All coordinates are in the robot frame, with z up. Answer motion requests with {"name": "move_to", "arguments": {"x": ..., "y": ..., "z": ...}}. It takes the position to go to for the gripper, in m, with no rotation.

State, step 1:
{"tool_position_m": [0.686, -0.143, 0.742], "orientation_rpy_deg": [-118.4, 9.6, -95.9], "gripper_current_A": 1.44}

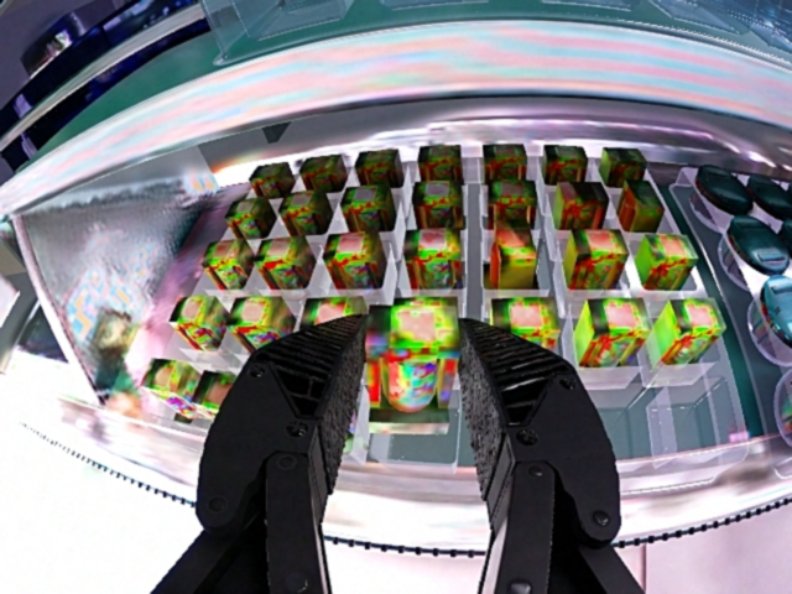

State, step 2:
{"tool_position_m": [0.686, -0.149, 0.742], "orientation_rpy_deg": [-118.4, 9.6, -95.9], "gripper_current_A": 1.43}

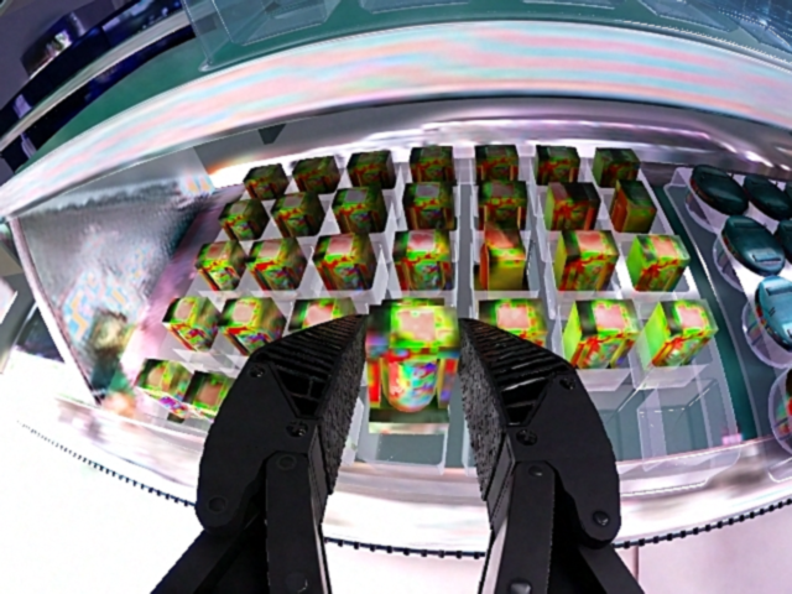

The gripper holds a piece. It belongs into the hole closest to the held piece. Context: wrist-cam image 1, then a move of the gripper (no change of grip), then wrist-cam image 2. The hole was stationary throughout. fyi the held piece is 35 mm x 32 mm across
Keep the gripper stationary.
{"name": "move_to", "arguments": {"x": 0.686, "y": -0.149, "z": 0.742}}
